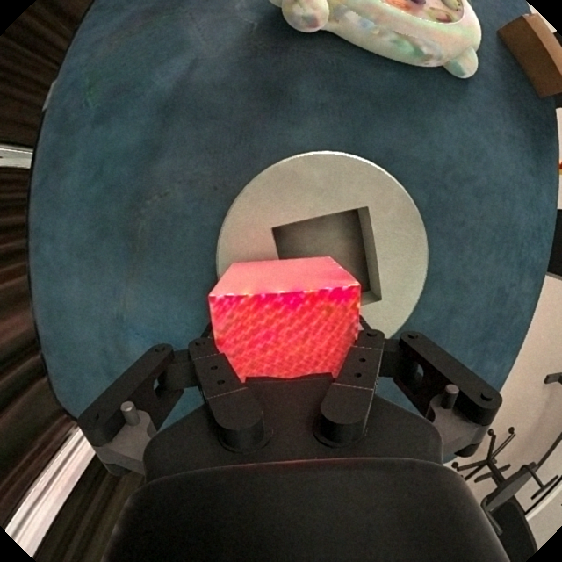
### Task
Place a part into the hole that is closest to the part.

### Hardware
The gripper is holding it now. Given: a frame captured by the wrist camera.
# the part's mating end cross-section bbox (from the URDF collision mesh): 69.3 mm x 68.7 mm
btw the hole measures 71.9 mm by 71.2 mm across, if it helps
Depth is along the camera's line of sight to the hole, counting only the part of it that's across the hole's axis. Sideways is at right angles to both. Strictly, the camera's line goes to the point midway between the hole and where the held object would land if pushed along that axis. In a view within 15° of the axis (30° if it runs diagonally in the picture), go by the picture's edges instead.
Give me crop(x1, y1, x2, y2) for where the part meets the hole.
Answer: crop(50, 160, 400, 510)
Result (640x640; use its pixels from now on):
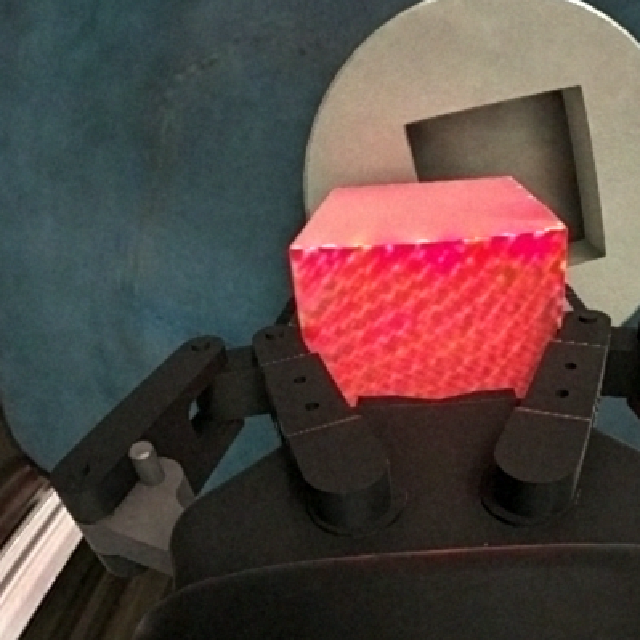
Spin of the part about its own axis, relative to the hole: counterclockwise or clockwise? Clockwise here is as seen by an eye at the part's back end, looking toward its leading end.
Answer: Clockwise
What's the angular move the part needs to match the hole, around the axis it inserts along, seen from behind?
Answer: 10 degrees counterclockwise
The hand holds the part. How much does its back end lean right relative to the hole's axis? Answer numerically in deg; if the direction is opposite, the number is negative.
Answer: -1
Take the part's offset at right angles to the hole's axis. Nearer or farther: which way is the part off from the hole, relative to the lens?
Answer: Farther
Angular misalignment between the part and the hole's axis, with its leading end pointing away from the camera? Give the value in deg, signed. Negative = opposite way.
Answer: 0
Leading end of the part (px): [426, 268]
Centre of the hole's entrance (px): [512, 194]
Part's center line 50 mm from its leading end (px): [430, 328]
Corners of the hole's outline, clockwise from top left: [400, 124], [580, 84], [608, 257], [443, 299]
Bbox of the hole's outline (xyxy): [400, 84, 608, 299]
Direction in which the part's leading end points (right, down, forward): [-0.01, -0.26, 0.97]
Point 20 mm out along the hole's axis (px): [524, 205]
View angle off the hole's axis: 16 degrees
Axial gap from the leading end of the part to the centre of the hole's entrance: 1 mm
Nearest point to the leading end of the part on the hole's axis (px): [513, 194]
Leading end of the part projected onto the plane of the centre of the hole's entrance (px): [426, 267]
